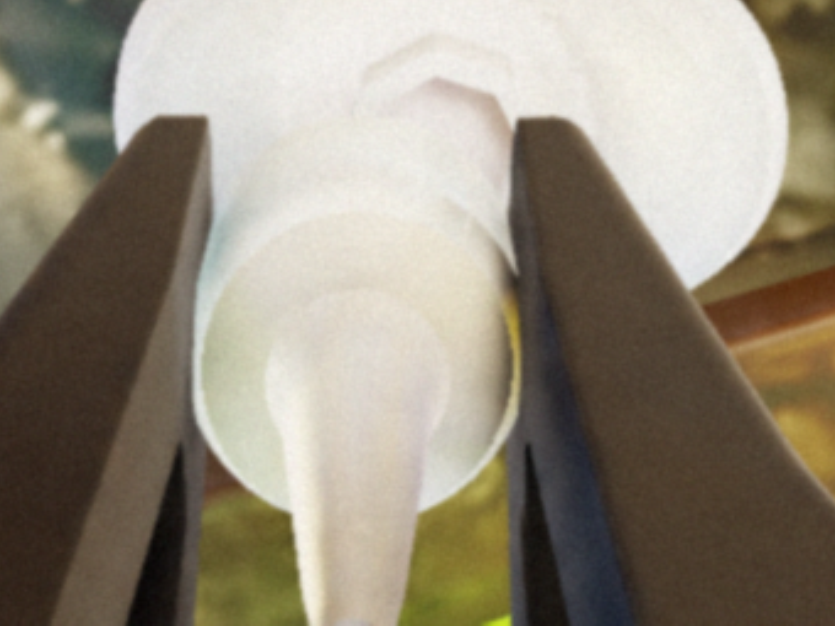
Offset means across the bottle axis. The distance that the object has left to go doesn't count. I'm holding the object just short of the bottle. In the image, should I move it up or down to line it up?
up
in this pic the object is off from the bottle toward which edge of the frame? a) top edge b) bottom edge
b
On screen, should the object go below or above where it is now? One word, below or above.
above
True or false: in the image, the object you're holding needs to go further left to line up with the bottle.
False
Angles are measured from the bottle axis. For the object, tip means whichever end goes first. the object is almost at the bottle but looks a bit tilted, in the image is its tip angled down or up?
its tip is angled up.
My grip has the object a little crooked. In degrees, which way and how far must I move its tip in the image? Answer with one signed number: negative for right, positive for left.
-2°
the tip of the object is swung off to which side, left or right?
left
